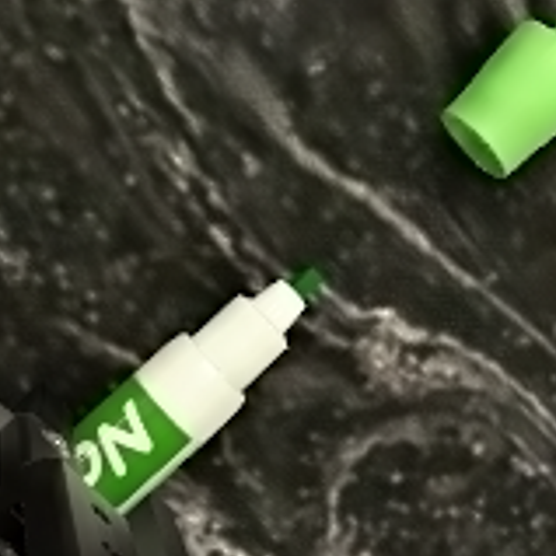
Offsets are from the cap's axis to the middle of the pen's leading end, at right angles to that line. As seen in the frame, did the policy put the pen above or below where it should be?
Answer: Above
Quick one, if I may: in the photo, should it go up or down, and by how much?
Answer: Down, 3 mm
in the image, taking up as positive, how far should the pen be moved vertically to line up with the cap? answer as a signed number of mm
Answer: -3 mm
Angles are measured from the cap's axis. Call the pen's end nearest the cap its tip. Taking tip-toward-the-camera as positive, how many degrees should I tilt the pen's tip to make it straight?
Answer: 5 degrees
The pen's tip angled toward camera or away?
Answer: away
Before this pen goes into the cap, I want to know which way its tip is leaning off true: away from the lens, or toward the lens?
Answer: Away from the lens
